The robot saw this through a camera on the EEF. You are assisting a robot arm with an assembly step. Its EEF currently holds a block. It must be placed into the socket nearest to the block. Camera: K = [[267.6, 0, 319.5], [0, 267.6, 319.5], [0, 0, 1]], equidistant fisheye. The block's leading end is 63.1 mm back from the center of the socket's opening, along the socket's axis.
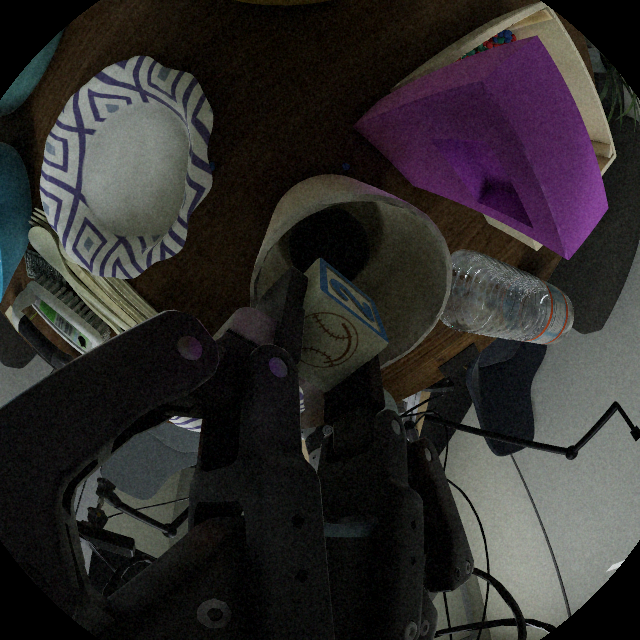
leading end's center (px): [352, 296]
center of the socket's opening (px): [481, 178]
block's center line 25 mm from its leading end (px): [306, 341]
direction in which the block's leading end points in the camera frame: [0.64, -0.65, -0.40]
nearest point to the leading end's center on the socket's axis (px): [361, 298]
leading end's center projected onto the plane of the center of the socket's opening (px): [480, 167]

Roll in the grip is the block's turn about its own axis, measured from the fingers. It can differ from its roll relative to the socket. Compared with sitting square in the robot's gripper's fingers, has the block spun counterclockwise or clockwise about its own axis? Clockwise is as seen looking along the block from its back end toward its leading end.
counterclockwise

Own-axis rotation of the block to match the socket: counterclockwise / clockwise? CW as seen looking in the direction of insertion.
clockwise

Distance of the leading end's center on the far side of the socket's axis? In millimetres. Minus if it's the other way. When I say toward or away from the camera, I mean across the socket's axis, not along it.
-7

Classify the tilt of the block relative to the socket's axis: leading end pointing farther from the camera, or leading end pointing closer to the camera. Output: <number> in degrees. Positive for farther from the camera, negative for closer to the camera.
-1

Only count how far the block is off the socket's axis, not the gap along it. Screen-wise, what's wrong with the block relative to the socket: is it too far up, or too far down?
It's too far up on the screen.

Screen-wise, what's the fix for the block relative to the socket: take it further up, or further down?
Take it further down on the screen.
